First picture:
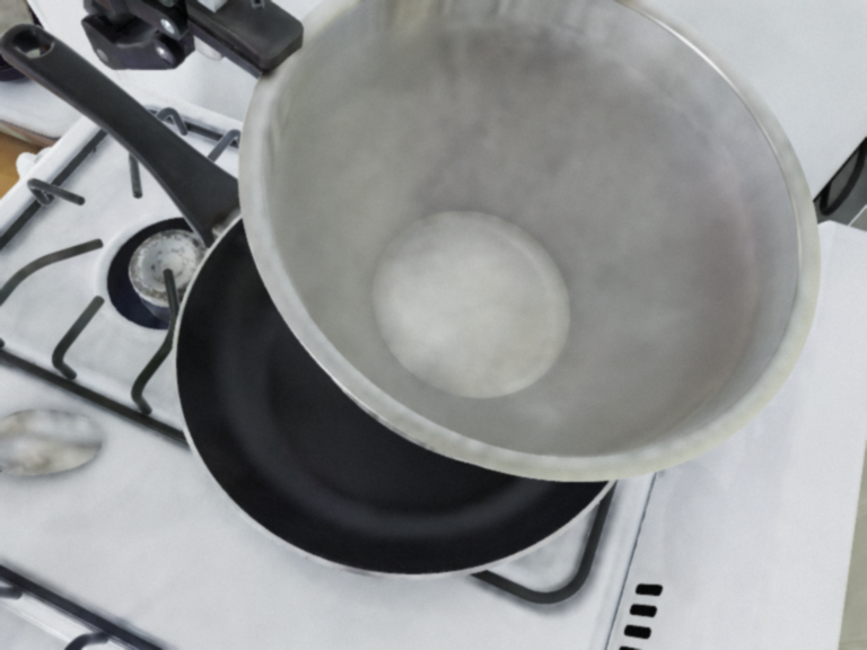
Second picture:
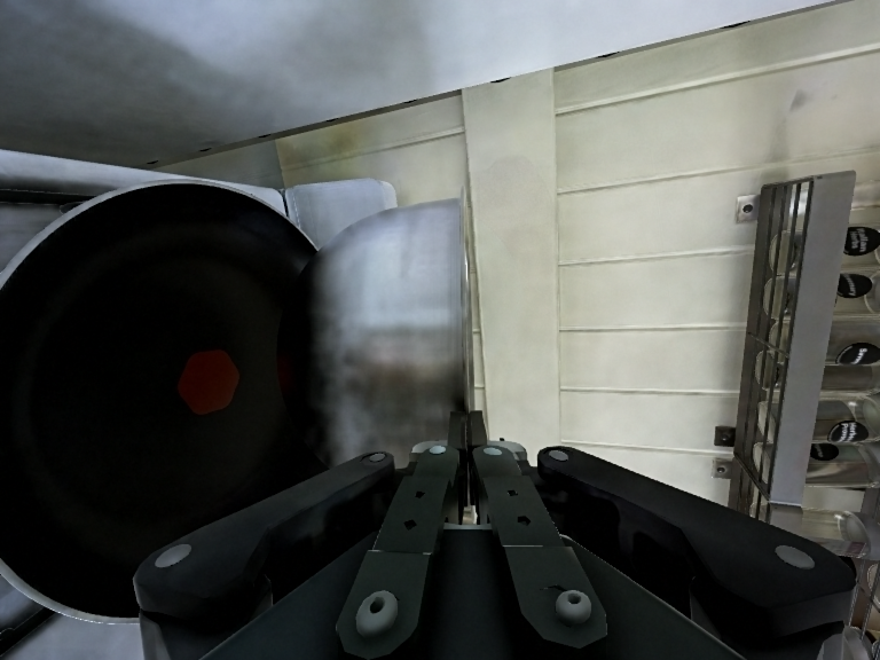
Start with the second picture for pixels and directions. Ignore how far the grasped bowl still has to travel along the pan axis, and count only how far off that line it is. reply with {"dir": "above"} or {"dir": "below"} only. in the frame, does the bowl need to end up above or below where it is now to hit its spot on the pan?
{"dir": "below"}
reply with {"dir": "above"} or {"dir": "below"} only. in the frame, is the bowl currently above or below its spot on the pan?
{"dir": "above"}
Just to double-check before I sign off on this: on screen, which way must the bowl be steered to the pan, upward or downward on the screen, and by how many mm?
Downward, 20.4 mm
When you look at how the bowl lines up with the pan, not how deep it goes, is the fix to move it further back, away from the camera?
No
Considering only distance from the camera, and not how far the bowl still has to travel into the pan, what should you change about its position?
Move it closer to the camera
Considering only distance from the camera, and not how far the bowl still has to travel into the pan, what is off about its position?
It is too far from the camera
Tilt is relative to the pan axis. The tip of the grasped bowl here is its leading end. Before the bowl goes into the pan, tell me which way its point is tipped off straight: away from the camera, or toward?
Toward
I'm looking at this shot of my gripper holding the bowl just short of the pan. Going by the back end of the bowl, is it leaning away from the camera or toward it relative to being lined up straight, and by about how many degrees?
Away from the camera, 11.6°
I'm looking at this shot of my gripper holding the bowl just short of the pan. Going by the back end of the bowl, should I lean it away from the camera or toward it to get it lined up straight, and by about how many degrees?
Toward the camera, 11.6°
